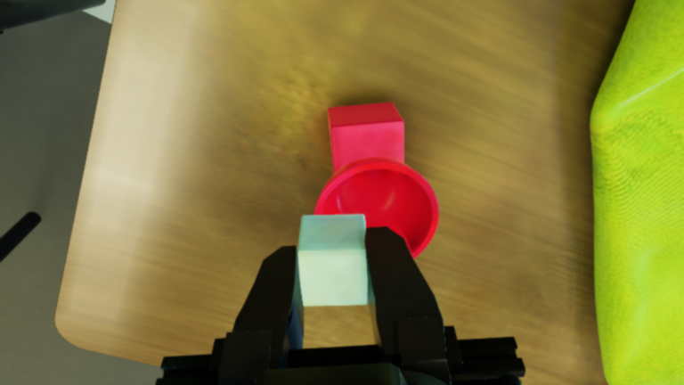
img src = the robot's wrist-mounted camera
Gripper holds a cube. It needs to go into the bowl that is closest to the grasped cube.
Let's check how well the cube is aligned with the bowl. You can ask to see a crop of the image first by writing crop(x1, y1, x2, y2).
crop(160, 65, 480, 385)
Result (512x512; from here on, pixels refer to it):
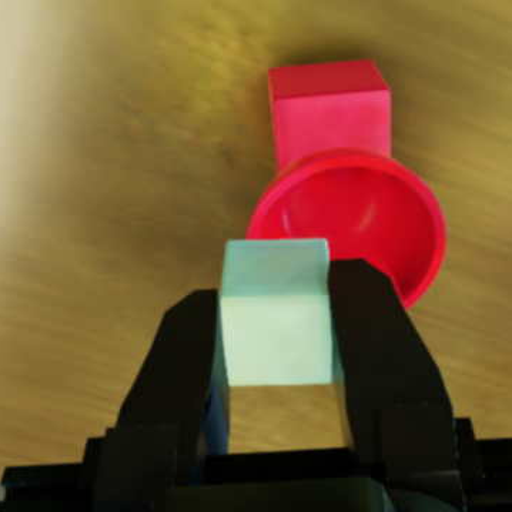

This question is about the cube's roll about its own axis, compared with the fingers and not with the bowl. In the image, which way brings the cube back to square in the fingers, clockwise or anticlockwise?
anticlockwise

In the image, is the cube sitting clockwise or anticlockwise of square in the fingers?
clockwise

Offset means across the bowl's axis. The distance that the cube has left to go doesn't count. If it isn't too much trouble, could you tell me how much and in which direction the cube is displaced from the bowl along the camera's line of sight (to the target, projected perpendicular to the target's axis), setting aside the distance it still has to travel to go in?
4 mm away from the camera

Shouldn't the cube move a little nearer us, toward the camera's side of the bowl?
Yes

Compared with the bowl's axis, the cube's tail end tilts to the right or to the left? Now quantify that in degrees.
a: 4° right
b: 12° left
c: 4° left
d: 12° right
c

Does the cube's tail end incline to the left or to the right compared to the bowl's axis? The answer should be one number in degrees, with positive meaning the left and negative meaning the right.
4
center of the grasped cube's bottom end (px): [277, 280]
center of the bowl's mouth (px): [347, 249]
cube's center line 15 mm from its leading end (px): [277, 319]
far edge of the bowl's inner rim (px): [358, 322]
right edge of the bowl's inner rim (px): [436, 232]
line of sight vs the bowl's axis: 32°
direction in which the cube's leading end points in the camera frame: [-0.01, -0.46, 0.89]
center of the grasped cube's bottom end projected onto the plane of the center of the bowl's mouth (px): [277, 278]
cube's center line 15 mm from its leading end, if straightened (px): [281, 318]
